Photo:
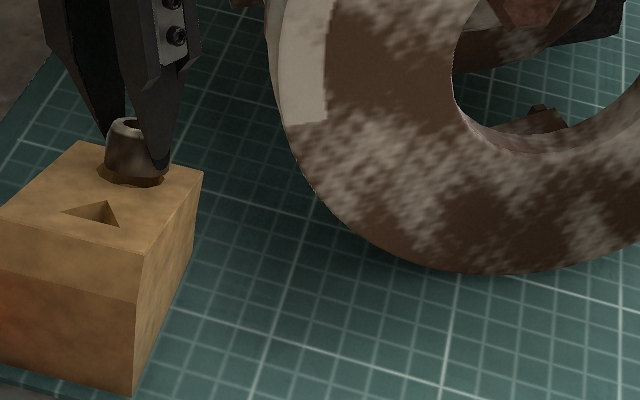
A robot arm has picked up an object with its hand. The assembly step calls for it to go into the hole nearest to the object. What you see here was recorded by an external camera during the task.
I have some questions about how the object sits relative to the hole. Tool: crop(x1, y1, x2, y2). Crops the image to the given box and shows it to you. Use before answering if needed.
crop(90, 110, 240, 260)
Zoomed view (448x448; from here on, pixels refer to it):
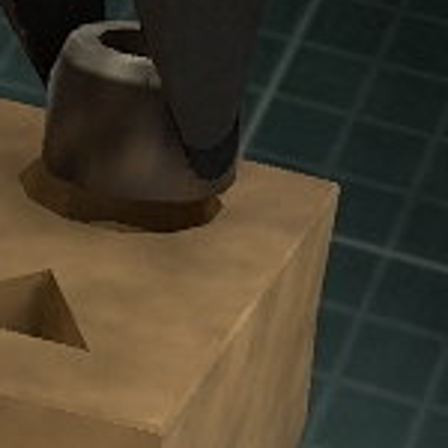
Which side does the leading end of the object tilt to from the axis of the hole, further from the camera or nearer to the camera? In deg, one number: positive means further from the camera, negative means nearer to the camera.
-5
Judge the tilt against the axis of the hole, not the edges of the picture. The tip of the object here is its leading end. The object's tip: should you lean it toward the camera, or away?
away
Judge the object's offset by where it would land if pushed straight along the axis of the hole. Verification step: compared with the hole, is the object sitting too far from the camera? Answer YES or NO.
NO
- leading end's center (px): [138, 170]
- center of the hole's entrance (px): [121, 191]
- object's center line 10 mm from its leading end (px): [150, 73]
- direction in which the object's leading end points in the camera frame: [-0.16, 0.94, 0.31]
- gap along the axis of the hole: 0.004 m
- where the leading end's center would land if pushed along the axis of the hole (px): [133, 204]
